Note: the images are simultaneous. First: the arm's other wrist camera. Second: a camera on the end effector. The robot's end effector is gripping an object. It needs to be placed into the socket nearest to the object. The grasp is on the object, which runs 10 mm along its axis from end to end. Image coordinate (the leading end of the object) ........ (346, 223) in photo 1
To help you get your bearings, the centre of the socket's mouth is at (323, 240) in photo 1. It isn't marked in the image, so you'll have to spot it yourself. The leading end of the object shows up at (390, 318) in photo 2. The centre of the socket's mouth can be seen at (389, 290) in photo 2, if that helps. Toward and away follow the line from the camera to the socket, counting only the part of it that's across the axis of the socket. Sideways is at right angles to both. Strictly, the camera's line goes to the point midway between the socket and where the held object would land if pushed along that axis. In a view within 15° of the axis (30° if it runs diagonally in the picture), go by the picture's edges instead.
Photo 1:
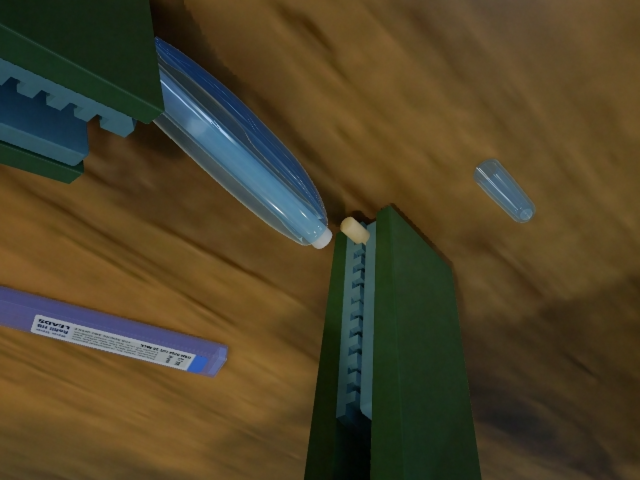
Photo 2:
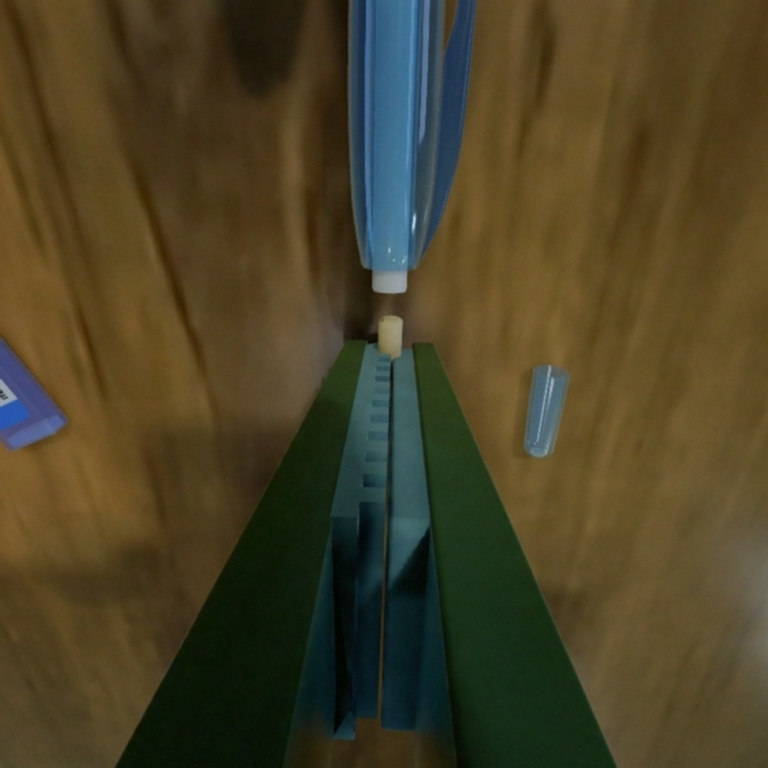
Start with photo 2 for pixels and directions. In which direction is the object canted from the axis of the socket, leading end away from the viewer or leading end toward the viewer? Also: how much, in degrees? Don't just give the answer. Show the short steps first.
Leading end at (390, 318)
10 mm back along its center line: (388, 379)
If it were straight, that would be at (389, 382)
The difference has a component of 2.2 px away from the viewer
At about 2.19 px/mm, that's 2.2 / 2.19 = 1.0 mm
Its rear end leans asin(1.0 / 10) = 6° that way, so its leading end points toward the viewer
Answer: 6 degrees toward

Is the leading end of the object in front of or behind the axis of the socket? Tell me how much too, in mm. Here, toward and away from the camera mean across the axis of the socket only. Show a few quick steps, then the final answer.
Photo 2: leading end at (390, 318), socket at (389, 290)
Photo 1: leading end at (346, 223), socket at (323, 240)
Let g be the gap along the axis, d the offset away from photo 2's camera, and s the offset to the right in photo 2
s ≈ 0.3 mm
In photo 2 it looks 4.1 mm out along the axis: 0.99 g - 0.16 d = 4.1
In photo 1 it looks -5.5 mm across the axis (down is positive): -0.56 d - 0.83 s = -5.5
Solving: g = 5.7 mm, d = 9.4 mm
Answer: 9.4 mm behind

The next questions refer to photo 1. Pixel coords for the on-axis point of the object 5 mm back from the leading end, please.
(361, 236)

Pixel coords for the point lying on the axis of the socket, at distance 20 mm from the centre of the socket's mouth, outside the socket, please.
(386, 297)

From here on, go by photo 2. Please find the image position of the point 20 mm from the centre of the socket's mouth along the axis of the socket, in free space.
(386, 434)

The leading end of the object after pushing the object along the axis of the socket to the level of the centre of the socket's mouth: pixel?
(391, 279)

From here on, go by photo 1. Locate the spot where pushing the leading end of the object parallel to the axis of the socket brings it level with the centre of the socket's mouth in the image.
(328, 206)
